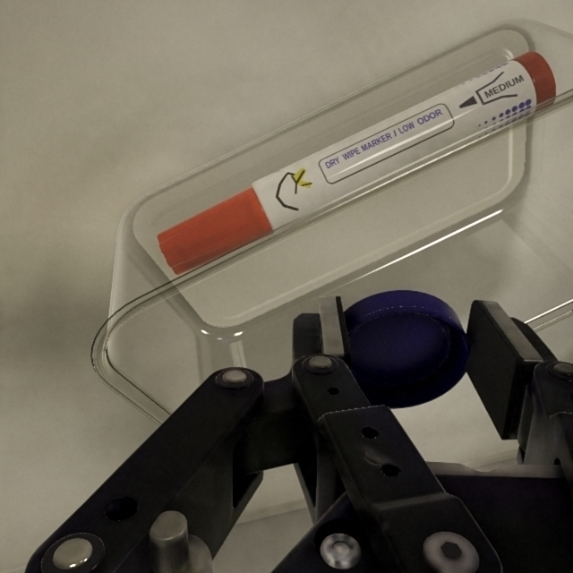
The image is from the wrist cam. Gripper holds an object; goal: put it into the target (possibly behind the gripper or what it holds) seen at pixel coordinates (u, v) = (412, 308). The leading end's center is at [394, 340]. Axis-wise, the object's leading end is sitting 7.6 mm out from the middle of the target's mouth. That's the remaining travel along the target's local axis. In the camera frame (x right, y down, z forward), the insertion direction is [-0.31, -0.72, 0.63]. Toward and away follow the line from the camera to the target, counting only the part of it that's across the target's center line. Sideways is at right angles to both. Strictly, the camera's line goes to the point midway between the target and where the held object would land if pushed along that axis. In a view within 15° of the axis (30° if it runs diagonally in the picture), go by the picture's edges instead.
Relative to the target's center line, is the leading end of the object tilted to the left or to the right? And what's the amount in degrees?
11° right

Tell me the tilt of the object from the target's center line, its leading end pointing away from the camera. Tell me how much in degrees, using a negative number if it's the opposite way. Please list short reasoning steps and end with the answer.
Leading end at [394, 340]
10 mm back along its center line: [399, 364]
If it were straight, that would be at [408, 367]
The difference has a component of 4.6 px nearer to the camera
At about 1.55 px/mm, that's 4.6 / 1.55 = 3.0 mm
Its tail end leans asin(3.0 / 10) = 17° that way, so its leading end points further from the camera
So: 17

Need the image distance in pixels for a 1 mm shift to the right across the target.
3.2

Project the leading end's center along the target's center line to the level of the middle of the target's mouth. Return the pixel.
[384, 322]
